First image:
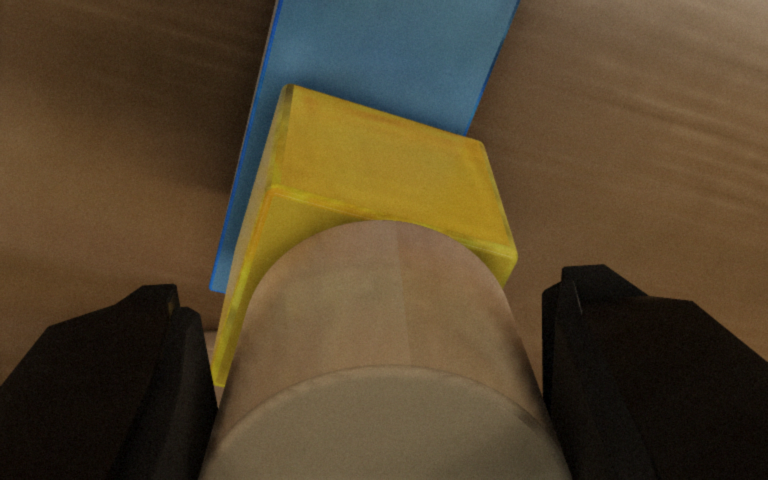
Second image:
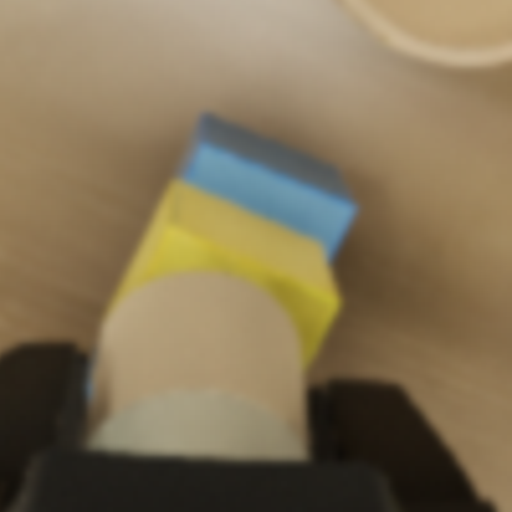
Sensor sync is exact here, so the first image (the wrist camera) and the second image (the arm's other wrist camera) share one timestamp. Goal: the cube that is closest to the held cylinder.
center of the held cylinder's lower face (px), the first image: [378, 343]
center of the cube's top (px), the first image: [357, 324]
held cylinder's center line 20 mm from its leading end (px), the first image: [383, 456]
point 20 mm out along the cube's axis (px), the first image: [360, 457]
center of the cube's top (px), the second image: [214, 345]
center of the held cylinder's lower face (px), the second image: [198, 355]
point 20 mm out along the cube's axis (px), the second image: [214, 401]
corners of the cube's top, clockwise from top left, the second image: [168, 223], [345, 300], [257, 458], [86, 386]
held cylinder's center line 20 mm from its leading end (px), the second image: [195, 436]
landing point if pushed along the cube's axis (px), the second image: [199, 345]
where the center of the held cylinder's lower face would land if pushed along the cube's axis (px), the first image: [377, 322]

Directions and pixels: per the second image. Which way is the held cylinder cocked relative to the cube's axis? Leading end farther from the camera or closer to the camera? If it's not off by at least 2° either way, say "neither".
closer

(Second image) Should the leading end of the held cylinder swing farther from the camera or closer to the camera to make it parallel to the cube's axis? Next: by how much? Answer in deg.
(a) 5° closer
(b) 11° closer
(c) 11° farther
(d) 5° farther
c

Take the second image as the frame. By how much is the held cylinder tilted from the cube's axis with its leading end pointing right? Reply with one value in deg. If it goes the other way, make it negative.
0

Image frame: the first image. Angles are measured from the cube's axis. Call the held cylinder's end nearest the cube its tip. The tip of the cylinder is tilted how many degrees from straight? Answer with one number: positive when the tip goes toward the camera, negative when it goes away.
-11°

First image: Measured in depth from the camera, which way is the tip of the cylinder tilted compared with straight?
Away from the camera
